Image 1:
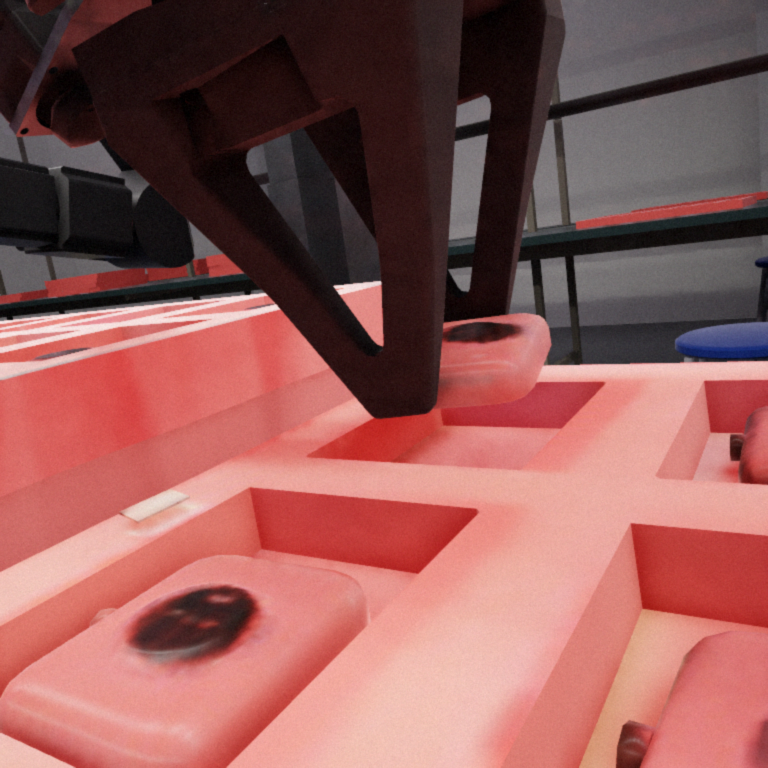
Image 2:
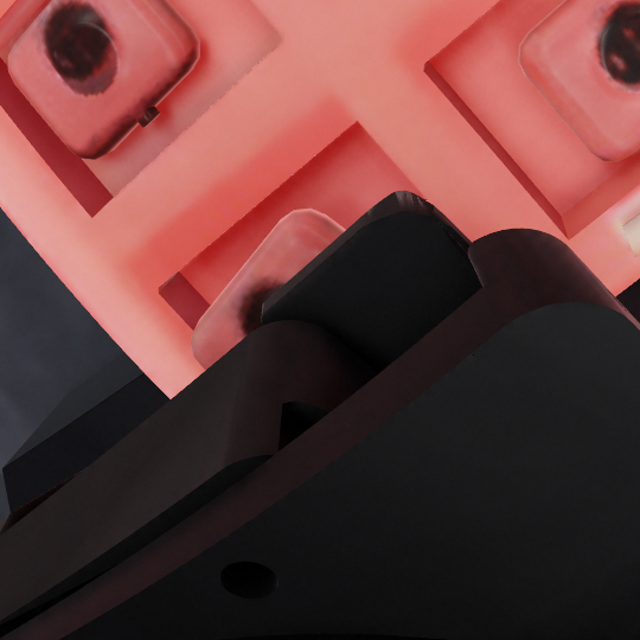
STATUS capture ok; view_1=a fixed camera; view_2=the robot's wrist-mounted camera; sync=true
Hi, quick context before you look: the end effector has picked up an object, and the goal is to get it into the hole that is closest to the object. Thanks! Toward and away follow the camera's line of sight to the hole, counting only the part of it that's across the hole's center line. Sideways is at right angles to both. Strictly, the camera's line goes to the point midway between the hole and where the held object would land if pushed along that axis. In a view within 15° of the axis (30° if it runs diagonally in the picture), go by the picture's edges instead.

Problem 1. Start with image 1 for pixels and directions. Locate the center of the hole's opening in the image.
(467, 416)

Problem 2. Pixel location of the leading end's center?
(468, 376)

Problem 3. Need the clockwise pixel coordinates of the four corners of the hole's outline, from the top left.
(302, 457), (435, 383), (608, 381), (521, 470)

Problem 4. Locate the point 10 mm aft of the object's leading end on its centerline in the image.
(460, 334)

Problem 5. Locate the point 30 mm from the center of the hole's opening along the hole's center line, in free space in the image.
(451, 285)

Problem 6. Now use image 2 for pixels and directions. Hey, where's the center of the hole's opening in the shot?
(324, 292)

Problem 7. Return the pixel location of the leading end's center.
(307, 318)

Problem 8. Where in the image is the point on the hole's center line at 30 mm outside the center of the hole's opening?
(298, 360)

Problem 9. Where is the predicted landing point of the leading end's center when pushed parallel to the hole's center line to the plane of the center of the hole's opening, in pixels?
(314, 301)

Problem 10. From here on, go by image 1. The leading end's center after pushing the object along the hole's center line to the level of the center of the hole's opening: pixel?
(472, 412)

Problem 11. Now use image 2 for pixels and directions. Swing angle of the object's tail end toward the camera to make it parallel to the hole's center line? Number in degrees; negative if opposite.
-5

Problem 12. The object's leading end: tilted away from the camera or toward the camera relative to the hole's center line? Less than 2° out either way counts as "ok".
Away

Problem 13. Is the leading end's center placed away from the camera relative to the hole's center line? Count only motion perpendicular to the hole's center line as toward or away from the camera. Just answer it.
Yes

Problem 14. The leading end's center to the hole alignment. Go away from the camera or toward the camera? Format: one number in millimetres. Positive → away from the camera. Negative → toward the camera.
-3

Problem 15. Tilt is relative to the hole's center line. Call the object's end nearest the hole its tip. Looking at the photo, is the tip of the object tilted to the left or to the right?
To the left.

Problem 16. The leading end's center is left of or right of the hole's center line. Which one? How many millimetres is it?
Left, 1 mm

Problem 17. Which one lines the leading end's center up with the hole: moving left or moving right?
Right

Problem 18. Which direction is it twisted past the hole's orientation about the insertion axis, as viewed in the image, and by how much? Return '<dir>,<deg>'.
counterclockwise,10

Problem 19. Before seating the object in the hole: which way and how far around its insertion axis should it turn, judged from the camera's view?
clockwise 10°
